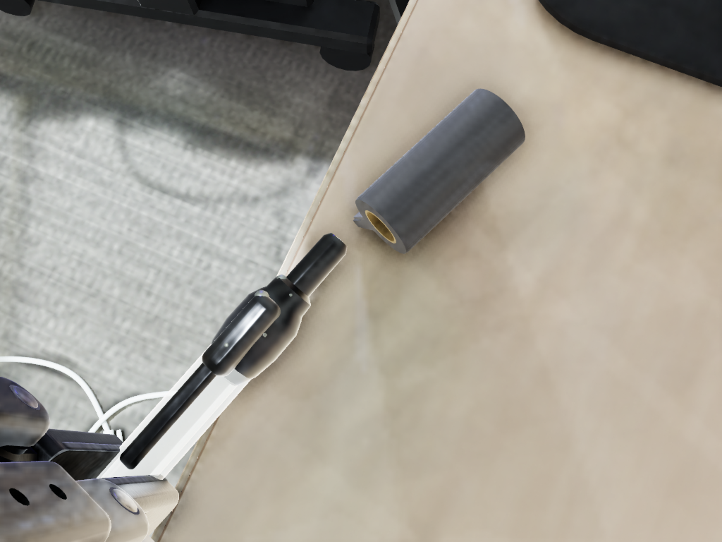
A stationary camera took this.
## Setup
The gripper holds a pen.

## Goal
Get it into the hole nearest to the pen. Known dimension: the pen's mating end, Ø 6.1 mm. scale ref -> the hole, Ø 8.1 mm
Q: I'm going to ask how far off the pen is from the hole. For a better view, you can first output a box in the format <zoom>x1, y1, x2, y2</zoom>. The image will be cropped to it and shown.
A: <zoom>190, 140, 400, 350</zoom>
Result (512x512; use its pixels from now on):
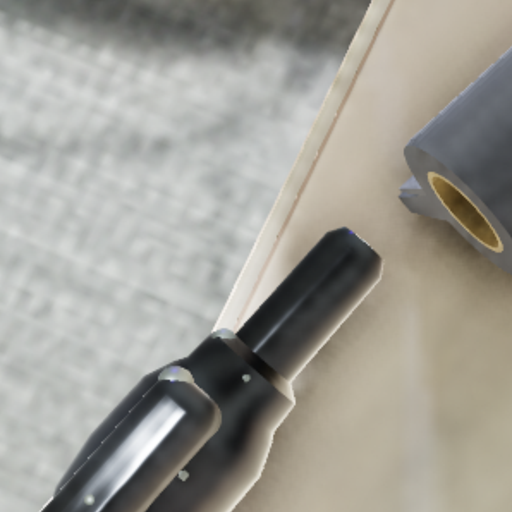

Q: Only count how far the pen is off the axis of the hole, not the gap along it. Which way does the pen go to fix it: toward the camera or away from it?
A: Away from the camera, 2.2 mm.

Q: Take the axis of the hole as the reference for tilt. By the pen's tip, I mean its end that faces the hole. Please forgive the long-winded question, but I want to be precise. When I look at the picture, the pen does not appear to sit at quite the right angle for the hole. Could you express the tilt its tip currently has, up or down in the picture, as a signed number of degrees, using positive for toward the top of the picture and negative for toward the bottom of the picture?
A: +6°

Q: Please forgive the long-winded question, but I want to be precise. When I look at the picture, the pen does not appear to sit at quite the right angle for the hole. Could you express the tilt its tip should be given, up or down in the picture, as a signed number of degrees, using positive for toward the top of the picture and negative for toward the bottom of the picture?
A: -6°

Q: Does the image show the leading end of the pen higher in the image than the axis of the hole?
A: Yes

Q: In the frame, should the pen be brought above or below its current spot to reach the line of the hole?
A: Below

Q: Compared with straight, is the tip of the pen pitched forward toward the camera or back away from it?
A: The tip is pitched forward toward the camera.

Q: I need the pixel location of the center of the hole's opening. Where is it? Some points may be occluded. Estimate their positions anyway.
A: (465, 212)

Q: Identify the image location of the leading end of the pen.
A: (365, 242)

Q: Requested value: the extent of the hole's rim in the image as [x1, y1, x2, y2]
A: [431, 176, 498, 247]

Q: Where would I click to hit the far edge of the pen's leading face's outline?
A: (364, 243)

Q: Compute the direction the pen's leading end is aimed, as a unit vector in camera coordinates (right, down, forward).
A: [0.66, -0.75, 0.05]

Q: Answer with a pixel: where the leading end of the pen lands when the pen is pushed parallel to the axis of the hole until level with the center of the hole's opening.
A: (438, 175)

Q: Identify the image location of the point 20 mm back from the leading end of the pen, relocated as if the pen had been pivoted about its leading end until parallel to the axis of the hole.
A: (188, 405)

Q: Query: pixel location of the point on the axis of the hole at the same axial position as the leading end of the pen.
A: (393, 278)

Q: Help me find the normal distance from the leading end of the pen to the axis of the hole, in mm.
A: 4.4 mm
